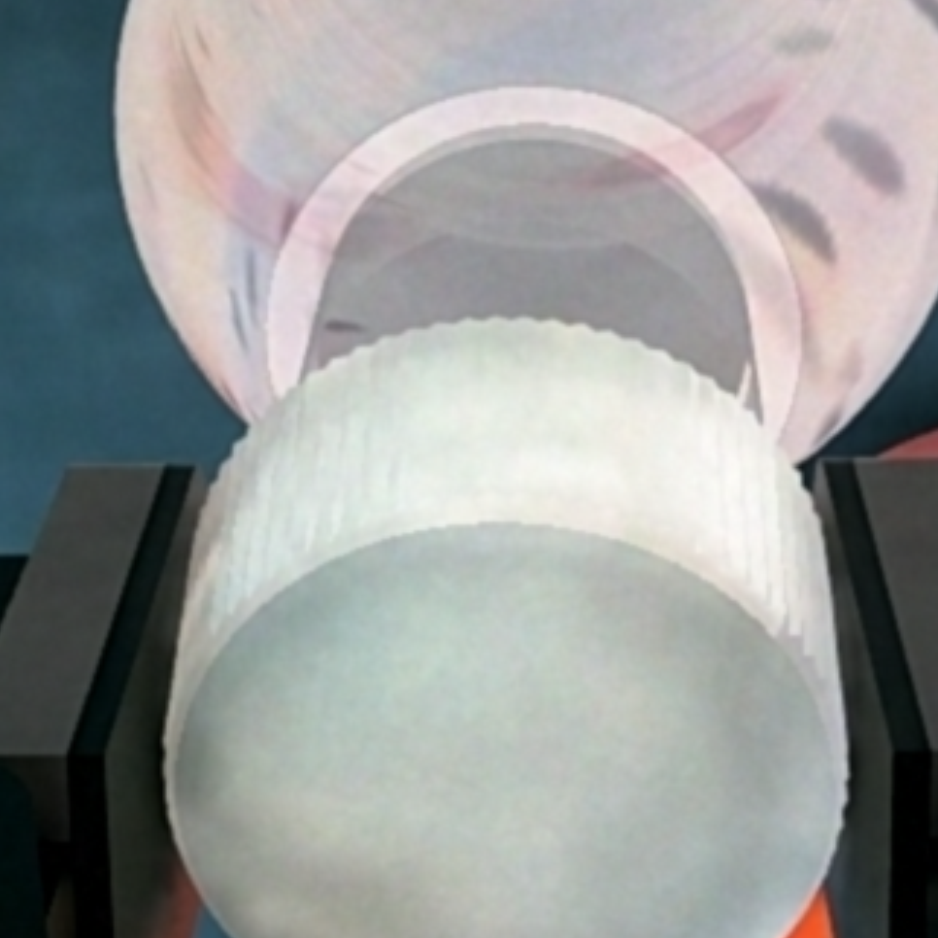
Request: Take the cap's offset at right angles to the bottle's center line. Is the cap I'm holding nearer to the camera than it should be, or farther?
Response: It's farther than it should be.

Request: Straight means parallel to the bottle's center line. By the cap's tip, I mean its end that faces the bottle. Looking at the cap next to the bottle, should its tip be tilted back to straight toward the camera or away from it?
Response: Its tip should be tilted back away from the camera.

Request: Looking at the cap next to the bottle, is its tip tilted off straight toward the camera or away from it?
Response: Its tip is tilted off toward the camera.

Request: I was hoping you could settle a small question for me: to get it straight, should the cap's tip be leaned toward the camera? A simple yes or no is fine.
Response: No
